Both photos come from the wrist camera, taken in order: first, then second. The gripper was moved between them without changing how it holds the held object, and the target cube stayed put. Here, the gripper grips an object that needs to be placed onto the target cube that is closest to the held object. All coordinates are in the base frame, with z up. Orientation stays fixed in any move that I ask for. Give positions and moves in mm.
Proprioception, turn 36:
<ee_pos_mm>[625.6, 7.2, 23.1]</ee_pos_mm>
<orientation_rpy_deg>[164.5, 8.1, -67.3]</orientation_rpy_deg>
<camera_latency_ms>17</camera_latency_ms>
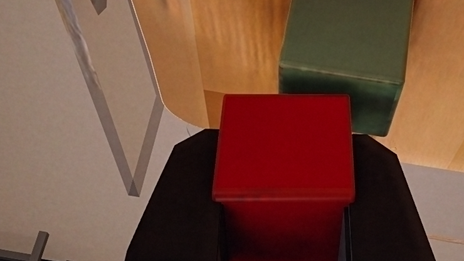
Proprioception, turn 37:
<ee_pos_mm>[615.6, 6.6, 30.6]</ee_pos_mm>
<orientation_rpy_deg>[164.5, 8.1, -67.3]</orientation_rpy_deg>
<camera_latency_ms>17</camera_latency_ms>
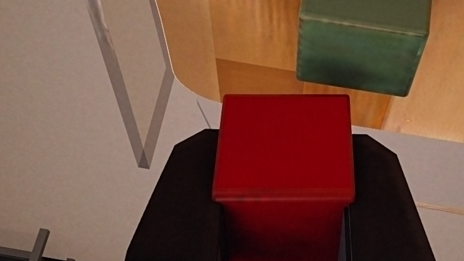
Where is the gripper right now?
[615.6, 6.6, 30.6]
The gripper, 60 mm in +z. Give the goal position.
[615.6, 6.6, 90.6]
